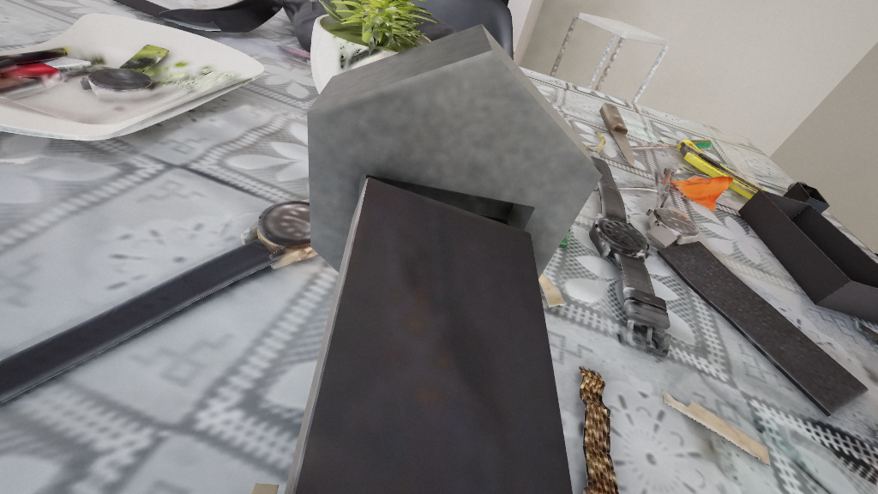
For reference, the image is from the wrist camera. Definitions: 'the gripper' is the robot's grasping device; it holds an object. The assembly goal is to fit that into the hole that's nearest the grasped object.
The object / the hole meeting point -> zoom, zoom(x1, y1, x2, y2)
zoom(170, 44, 620, 494)
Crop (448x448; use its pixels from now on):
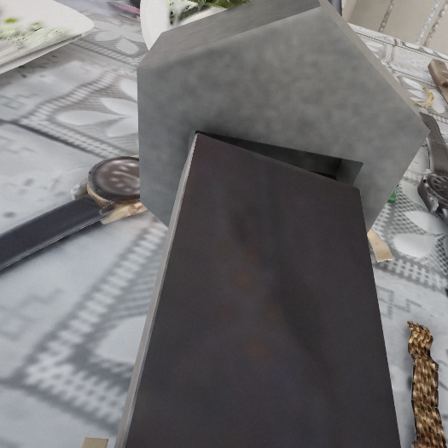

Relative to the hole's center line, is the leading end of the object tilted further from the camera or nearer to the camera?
Nearer

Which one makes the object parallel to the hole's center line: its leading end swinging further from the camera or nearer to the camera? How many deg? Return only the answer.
10° further

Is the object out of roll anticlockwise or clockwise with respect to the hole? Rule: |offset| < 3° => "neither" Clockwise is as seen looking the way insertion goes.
Clockwise

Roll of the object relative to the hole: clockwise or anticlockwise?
Clockwise

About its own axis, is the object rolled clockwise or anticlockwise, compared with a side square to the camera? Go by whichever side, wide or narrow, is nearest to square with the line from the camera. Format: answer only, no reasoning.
Clockwise

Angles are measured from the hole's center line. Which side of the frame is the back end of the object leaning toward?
Left

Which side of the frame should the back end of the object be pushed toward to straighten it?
Right

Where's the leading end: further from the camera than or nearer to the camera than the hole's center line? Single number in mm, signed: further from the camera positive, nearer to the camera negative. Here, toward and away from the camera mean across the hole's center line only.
0

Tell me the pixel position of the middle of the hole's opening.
(272, 170)

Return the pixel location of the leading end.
(272, 179)

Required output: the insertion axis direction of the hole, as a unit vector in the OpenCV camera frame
[0.00, -0.68, 0.74]

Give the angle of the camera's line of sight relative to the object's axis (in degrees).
49

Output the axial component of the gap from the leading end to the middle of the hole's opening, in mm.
5

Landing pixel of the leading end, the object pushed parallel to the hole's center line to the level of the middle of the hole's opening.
(272, 171)
